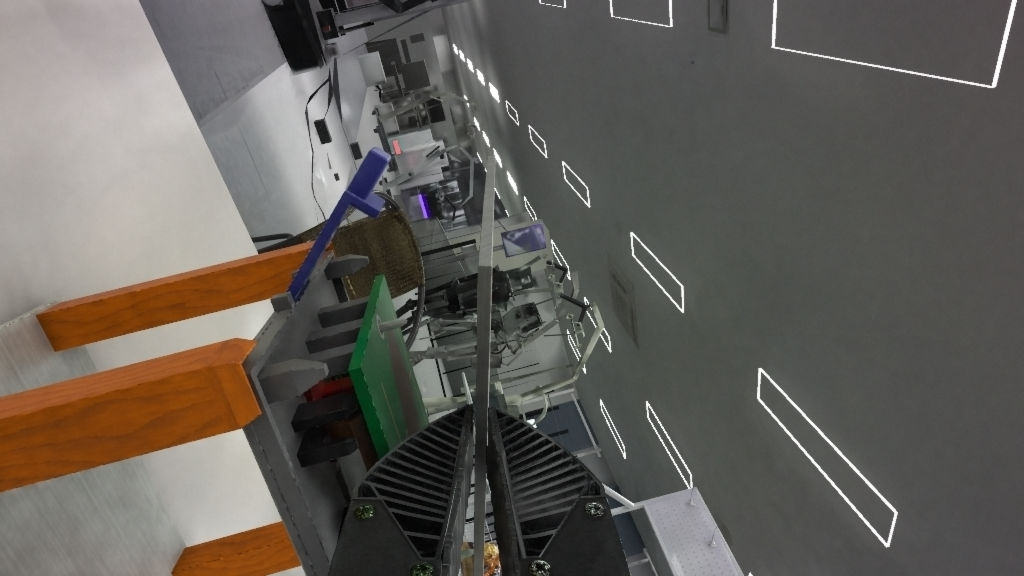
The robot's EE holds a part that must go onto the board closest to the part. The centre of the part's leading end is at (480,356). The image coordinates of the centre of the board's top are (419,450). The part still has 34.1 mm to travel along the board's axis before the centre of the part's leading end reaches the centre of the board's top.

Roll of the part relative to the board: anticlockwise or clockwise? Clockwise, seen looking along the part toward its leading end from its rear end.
Anticlockwise

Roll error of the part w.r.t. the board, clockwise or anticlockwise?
Anticlockwise

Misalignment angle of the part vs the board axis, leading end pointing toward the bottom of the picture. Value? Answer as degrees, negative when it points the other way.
-16

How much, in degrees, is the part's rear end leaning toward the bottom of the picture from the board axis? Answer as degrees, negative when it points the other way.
+16
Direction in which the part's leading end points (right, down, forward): [-1.00, -0.03, -0.03]
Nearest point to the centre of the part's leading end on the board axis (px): (499,428)
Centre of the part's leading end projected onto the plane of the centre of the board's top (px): (402,377)
